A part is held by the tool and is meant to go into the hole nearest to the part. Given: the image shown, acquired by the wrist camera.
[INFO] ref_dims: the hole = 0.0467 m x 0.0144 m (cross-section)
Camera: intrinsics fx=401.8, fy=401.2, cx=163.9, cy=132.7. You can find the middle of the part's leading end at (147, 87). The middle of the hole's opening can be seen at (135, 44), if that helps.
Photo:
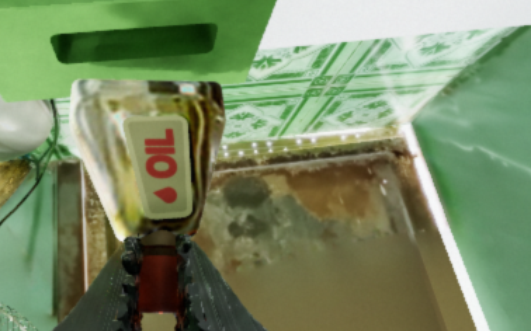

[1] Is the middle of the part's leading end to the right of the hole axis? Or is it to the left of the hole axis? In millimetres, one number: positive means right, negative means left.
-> 2

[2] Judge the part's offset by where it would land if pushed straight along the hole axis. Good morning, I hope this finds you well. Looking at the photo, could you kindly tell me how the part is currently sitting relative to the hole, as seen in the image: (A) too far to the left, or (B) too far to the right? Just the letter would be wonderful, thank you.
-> B

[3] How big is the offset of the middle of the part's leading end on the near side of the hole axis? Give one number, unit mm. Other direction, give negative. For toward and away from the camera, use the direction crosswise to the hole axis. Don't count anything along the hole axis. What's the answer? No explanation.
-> -6

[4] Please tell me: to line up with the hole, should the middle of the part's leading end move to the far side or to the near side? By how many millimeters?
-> near side, 6 mm

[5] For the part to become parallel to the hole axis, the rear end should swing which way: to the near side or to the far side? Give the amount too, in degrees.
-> far side, 0.6 degrees

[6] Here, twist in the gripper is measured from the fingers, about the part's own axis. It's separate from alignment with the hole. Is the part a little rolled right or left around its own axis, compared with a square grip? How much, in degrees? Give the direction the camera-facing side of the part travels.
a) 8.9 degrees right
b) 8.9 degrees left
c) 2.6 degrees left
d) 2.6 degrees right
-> a

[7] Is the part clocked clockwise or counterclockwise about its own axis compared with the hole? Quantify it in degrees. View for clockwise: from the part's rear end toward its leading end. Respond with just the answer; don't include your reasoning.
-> clockwise, 9.1 degrees
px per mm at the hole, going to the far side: 2.1
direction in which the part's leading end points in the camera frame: [-0.09, -0.91, 0.41]

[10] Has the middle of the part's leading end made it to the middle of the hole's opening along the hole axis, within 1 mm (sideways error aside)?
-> no
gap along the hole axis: 11 mm
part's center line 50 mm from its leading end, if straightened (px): (165, 266)
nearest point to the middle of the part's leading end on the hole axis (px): (138, 77)
